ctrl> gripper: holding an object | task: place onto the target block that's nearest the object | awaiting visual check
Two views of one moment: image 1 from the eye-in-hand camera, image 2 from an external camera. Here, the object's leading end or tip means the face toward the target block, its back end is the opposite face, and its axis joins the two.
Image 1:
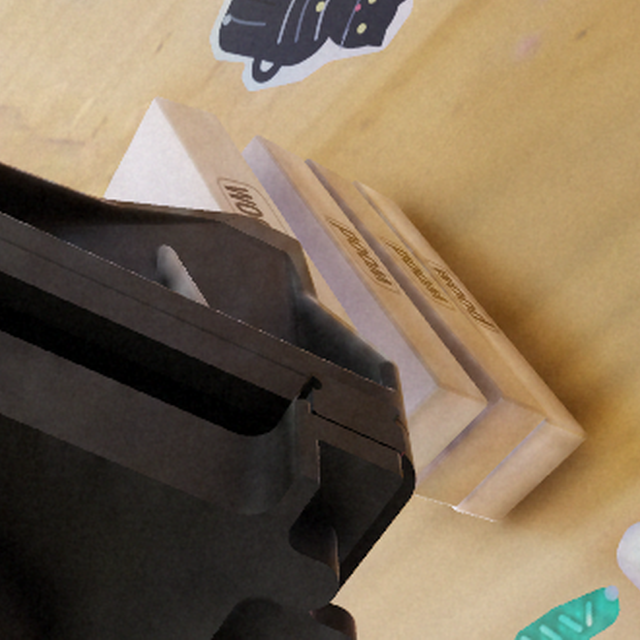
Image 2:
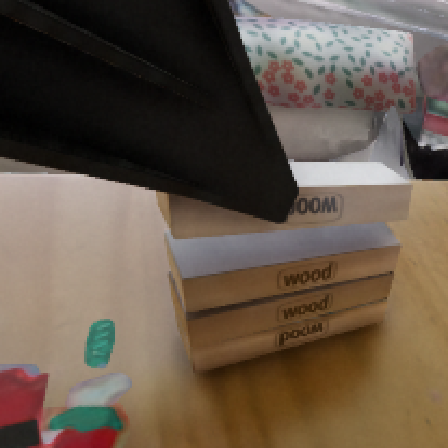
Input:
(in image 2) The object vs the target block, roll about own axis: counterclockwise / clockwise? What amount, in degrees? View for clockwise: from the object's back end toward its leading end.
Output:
0°
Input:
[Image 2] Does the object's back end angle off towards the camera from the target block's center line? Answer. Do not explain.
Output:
no
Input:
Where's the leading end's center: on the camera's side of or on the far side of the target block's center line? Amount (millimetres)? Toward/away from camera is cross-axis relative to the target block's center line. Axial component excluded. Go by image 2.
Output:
far side, 0.3 mm
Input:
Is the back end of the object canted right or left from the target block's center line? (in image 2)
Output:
left
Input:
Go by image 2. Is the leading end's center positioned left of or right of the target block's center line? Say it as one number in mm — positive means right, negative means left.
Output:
-0.4
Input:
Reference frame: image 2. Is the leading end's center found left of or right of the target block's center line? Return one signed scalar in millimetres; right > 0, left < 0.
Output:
-0.4
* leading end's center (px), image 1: (255, 276)
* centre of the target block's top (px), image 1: (294, 290)
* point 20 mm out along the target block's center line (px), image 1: (218, 257)
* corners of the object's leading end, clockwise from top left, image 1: (216, 112), (384, 367), (304, 478), (162, 211)
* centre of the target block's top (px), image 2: (296, 238)
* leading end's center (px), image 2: (296, 213)
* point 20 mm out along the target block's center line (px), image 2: (299, 190)
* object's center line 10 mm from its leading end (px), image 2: (297, 186)
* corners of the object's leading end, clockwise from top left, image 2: (157, 205), (376, 196), (408, 220), (173, 241)
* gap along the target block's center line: 10.2 mm
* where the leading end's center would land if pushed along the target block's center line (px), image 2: (295, 237)
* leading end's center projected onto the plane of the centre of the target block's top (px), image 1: (293, 293)
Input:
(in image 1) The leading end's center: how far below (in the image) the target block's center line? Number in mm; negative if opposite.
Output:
+0.5
